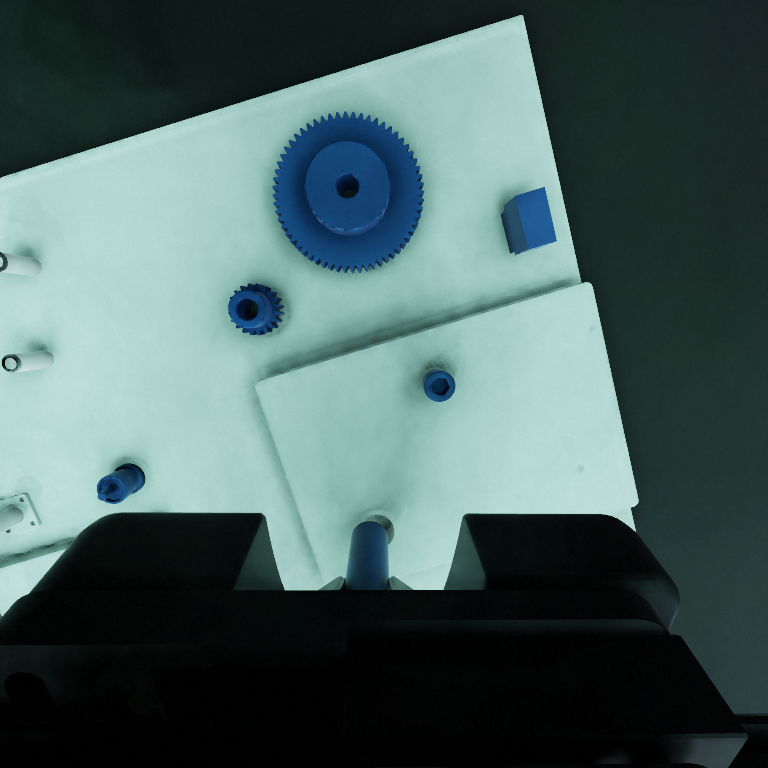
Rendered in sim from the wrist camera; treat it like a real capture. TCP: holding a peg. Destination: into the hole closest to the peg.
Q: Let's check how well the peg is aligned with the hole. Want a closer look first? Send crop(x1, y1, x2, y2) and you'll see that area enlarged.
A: crop(310, 490, 440, 620)
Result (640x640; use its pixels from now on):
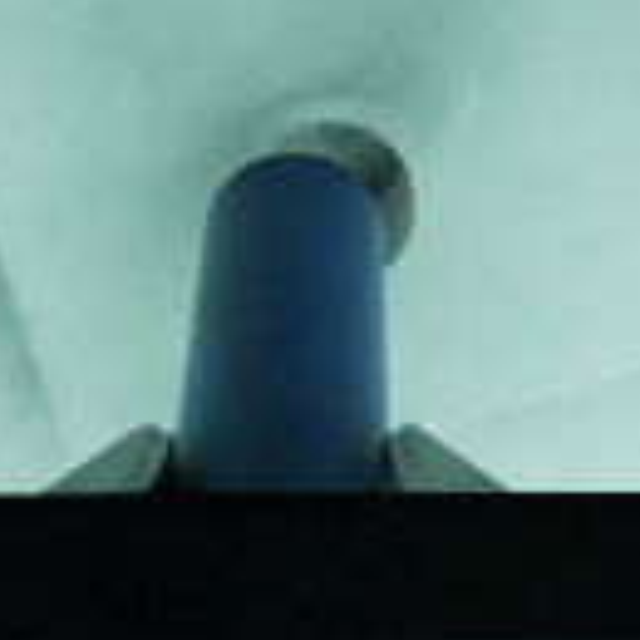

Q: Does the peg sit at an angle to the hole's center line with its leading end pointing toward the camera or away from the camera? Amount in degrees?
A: 0°

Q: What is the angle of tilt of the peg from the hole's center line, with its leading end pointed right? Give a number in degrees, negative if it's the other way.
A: 1

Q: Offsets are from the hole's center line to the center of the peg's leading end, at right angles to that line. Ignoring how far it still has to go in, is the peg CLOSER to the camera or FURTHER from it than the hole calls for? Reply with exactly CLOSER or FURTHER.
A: CLOSER

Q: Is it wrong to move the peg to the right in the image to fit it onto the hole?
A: No

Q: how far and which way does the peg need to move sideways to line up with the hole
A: 2.8 mm right

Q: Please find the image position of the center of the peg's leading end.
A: (293, 235)

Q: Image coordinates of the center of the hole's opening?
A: (324, 207)

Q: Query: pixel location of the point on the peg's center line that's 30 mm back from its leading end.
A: (283, 439)

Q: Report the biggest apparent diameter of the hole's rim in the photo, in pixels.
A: 181 px

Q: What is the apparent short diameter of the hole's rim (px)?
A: 168 px

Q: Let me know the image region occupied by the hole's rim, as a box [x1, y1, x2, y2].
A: [233, 121, 414, 290]

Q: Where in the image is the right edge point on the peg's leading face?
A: (384, 234)

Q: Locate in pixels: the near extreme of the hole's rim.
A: (323, 121)

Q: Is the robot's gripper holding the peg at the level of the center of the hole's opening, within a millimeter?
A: no

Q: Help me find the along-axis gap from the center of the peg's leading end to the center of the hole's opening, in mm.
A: 9.0 mm

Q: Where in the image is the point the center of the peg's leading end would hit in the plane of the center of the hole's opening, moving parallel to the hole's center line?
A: (294, 186)

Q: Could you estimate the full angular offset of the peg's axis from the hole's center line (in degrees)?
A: 1°
